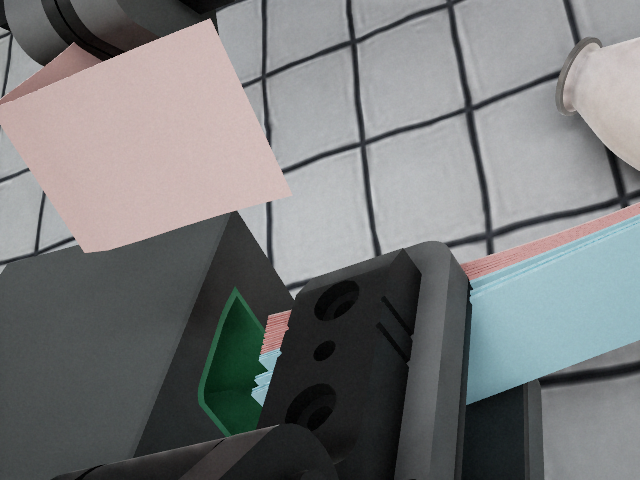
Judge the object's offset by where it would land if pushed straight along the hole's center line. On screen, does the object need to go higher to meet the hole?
Yes
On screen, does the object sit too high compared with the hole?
No
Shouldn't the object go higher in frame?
Yes
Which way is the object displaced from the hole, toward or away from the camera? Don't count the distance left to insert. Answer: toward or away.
toward
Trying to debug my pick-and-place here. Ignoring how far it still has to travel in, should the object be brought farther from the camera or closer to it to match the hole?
Farther
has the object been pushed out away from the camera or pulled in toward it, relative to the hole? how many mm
pulled in toward the camera, 2.6 mm
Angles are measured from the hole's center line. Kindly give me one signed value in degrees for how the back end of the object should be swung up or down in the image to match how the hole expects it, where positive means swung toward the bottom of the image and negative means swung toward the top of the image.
+8°
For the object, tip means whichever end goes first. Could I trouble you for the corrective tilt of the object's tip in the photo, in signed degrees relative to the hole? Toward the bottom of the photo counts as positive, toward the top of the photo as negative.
-8°
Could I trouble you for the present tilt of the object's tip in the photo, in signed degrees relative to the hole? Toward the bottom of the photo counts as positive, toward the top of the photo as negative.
+8°
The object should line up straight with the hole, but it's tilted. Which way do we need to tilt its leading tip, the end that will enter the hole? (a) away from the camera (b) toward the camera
b
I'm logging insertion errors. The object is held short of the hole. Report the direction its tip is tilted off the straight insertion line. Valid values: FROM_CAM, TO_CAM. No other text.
FROM_CAM
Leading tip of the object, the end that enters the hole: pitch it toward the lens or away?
Toward the lens
